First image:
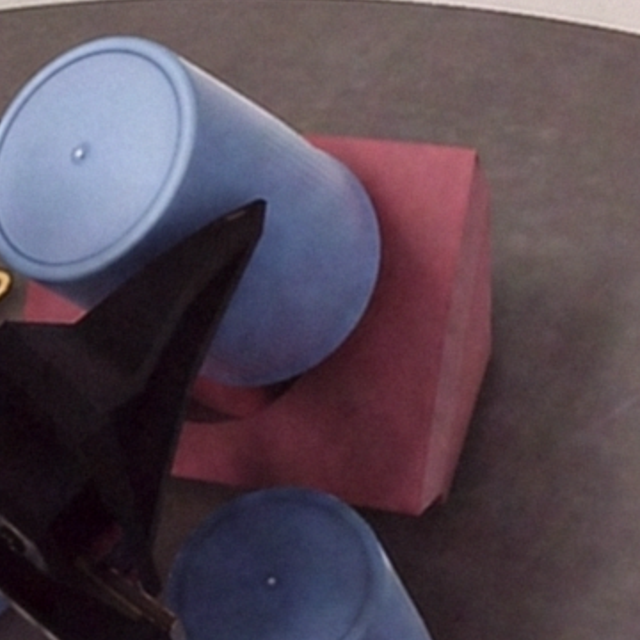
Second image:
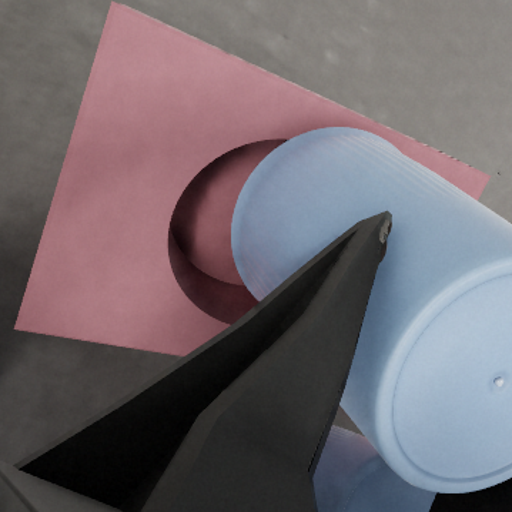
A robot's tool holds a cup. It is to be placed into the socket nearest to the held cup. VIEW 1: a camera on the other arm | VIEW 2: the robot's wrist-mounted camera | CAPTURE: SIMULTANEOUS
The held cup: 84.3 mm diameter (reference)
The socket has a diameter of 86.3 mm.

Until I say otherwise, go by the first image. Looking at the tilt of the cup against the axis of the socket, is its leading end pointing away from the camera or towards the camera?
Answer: towards
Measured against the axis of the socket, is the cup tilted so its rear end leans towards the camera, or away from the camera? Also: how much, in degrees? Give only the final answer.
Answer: away, 3°
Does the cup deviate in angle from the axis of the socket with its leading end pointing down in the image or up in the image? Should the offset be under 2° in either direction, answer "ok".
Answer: down
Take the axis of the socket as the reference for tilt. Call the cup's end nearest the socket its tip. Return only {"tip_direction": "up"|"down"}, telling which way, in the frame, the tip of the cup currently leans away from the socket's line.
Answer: {"tip_direction": "down"}
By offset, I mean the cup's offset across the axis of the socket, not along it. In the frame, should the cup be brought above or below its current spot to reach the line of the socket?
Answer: Below
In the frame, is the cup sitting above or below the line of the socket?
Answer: Above
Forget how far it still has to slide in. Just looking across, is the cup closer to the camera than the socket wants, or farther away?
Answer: closer
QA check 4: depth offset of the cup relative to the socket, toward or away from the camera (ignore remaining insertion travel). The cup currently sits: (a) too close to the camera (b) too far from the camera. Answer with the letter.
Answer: a
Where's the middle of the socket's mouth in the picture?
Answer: (210, 299)
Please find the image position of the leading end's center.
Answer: (258, 261)
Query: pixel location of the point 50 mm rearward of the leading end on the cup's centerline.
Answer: (192, 221)
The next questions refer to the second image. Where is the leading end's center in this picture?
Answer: (334, 230)
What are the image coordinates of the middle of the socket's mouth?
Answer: (277, 241)
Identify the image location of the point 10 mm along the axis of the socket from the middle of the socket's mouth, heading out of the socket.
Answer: (282, 252)
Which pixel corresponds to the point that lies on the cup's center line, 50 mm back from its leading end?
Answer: (384, 276)
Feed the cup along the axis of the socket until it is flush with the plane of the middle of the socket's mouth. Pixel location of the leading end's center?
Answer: (329, 224)
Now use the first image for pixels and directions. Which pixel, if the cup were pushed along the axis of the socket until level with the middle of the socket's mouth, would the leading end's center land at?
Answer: (264, 263)
